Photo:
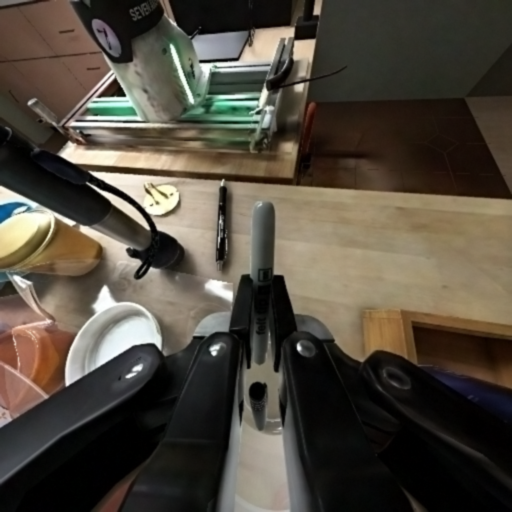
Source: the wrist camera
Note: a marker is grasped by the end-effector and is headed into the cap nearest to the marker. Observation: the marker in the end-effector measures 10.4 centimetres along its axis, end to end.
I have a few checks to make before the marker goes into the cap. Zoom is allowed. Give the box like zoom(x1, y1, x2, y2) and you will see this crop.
zoom(200, 320, 310, 430)
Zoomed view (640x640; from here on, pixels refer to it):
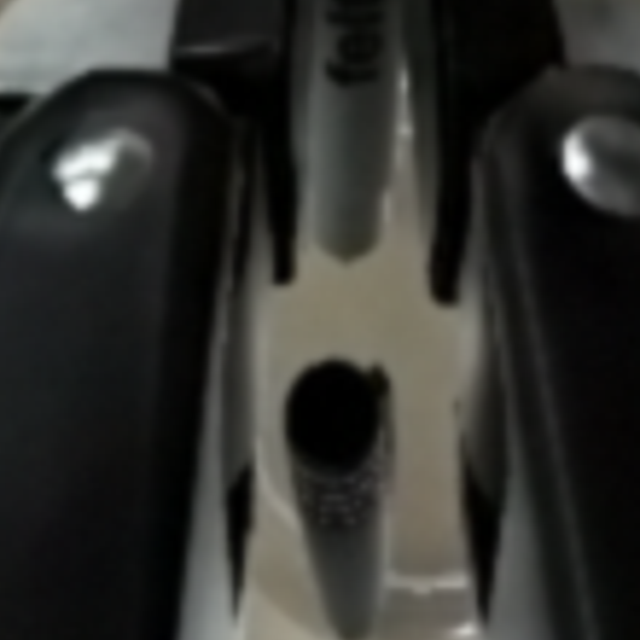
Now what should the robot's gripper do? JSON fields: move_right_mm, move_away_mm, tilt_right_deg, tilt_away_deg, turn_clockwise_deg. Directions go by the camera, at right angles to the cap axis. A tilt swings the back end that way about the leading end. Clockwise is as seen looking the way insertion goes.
{"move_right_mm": -3.4, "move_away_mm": -1.5, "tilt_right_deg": -4, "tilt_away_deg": 0, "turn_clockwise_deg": 0}
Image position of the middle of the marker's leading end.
x=345, y=259
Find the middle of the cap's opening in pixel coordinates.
x=332, y=411
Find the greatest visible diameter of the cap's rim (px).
104 px
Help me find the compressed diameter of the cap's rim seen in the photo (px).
86 px
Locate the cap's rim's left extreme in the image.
x=288, y=418
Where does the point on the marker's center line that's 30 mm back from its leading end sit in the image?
x=350, y=68
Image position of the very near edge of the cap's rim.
x=336, y=465
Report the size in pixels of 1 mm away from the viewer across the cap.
9.4
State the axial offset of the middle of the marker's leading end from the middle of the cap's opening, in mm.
26.6 mm
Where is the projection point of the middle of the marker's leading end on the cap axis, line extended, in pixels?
x=317, y=277
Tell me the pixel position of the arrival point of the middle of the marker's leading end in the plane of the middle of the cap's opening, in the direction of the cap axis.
x=357, y=393
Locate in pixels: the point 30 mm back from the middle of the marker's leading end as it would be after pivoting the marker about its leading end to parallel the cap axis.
x=328, y=71
